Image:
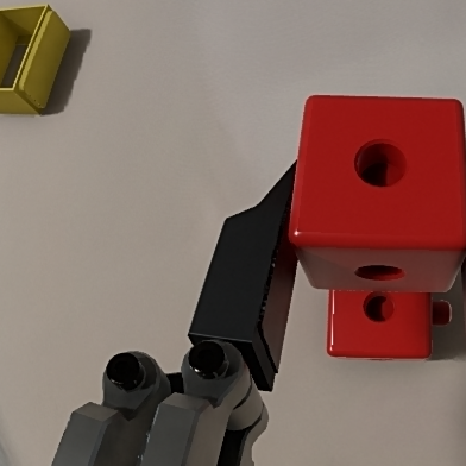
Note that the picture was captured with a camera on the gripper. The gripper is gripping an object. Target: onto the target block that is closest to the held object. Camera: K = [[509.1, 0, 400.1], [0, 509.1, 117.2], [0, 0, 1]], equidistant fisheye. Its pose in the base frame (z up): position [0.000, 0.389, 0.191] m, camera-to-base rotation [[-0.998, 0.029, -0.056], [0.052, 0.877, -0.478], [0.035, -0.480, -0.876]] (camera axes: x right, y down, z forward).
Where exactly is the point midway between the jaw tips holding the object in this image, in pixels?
(385, 150)
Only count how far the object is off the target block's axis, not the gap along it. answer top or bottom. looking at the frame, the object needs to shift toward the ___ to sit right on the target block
top
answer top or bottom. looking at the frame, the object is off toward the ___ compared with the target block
bottom
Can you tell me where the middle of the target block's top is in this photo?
(381, 255)
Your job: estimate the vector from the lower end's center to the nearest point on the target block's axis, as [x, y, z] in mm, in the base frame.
[-0.1, -3.1, 0.0]
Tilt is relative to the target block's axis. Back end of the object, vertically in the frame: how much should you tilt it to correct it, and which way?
6°, down
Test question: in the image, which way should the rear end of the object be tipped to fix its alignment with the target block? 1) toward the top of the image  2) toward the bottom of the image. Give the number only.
2
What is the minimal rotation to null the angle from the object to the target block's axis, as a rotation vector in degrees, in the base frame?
[-6, 0, 0]
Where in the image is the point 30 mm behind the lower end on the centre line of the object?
(382, 174)
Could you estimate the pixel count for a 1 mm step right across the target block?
2.9
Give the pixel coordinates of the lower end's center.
(381, 228)
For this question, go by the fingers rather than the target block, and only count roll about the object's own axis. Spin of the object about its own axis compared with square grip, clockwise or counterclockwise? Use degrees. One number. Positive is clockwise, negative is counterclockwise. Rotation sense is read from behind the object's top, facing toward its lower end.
-1
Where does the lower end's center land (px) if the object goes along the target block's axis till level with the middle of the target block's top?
(381, 264)
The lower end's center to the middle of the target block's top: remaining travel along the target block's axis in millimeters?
Can't tell exactly when looking along the axis: roughly 39 to 58 mm. A side view would help.
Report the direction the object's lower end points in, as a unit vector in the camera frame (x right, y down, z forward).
[-0.03, 0.57, 0.82]
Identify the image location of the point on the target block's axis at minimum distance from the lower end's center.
(381, 217)
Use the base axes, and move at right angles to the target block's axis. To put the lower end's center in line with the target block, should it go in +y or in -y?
-y
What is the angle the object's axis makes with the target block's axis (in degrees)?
6°
